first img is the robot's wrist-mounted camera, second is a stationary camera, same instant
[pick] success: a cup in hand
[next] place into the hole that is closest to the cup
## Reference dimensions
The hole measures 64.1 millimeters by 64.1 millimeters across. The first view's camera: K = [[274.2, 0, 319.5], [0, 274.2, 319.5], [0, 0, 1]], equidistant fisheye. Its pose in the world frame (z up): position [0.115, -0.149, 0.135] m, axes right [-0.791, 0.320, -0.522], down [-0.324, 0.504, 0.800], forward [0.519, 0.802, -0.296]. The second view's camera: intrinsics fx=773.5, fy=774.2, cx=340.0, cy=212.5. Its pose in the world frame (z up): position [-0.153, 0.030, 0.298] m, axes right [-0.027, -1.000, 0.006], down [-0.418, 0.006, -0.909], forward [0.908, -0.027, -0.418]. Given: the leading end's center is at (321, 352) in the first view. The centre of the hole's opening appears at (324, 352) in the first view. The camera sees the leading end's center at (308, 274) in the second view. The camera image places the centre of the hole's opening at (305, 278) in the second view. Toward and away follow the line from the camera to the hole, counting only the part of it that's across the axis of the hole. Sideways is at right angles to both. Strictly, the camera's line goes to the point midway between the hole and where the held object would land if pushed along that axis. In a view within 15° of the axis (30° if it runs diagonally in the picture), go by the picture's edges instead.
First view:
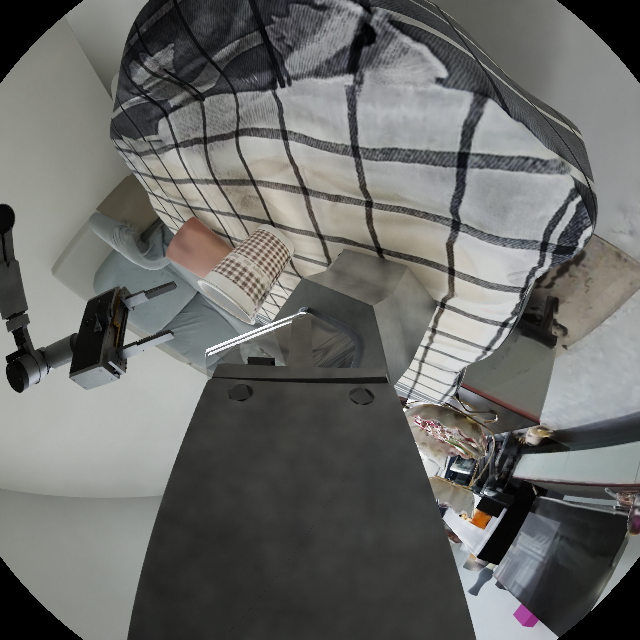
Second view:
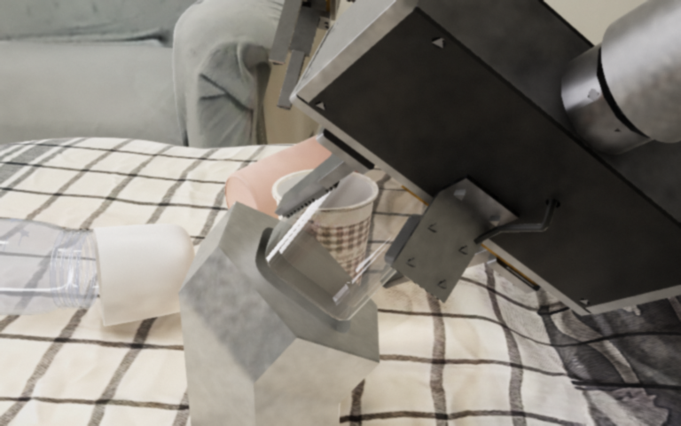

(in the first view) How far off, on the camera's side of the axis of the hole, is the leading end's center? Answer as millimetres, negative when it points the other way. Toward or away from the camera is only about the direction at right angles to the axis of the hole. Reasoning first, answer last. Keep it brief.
The first view: leading end at (321, 352), hole at (324, 352)
The second view: leading end at (308, 274), hole at (305, 278)
Let g be the gap along the axis, d the offset away from the first view's camera, and s the offset downward in the first view
s ≈ -0.7 mm
In the first view it looks 1.8 mm out along the axis: 0.71 g + 0.7 d = 1.8
In the second view it looks 0.0 mm across the axis (right is positive): -0.93 d - 0.38 s = 0.0
Solving: g = 2.3 mm, d = 0.3 mm
Final answer: -0.3
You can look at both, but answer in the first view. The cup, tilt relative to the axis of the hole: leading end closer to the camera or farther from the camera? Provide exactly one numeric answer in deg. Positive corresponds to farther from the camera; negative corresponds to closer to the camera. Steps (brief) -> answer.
Leading end at (321, 352)
10 mm back along its center line: (313, 357)
If it were straight, that would be at (313, 357)
The difference has a component of 0.2 px farther from the camera
At about 0.88 px/mm, that's 0.2 / 0.88 = 0.2 mm
Its rear end leans asin(0.2 / 10) = 1° that way, so its leading end points closer to the camera
Final answer: -1
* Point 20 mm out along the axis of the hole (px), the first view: (308, 362)
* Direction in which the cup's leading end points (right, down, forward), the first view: [0.62, -0.31, 0.72]
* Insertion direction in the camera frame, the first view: [0.61, -0.30, 0.74]
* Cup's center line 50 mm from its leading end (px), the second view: (367, 208)
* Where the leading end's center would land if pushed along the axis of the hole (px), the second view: (306, 277)
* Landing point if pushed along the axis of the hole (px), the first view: (323, 351)
